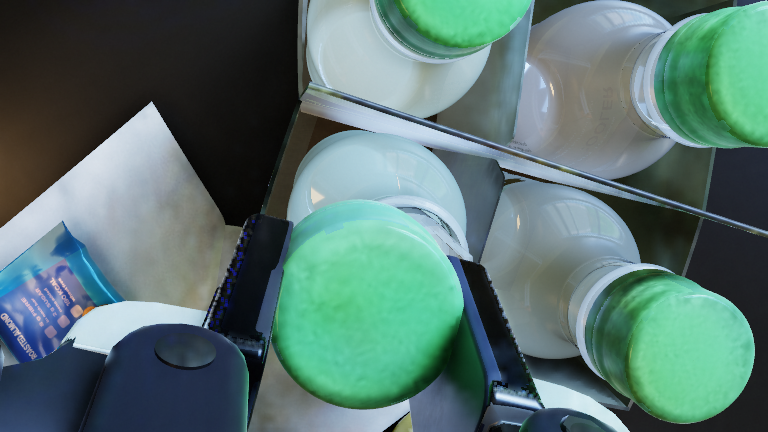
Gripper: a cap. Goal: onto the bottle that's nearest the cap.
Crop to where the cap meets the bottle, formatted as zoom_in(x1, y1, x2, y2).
zoom_in(160, 62, 530, 432)
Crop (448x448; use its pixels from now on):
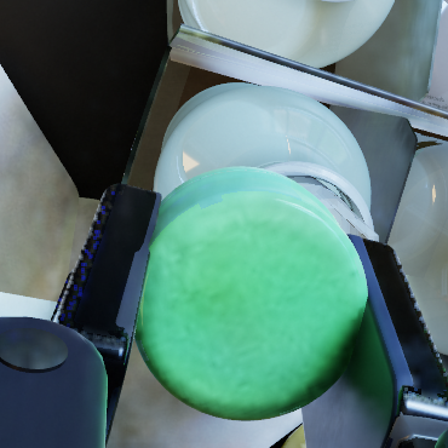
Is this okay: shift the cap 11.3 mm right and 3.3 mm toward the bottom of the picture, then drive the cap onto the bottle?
Yes. It's already straight, so go ahead.
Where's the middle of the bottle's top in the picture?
(312, 267)
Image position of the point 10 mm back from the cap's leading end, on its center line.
(246, 291)
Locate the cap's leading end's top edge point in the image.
(239, 166)
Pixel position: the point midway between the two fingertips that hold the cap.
(229, 285)
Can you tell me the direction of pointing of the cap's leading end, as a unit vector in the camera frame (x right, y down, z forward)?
[-0.11, -0.14, 0.98]
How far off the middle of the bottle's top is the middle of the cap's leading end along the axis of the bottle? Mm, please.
13.9 mm
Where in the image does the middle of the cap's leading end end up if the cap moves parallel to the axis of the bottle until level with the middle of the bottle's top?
(232, 246)
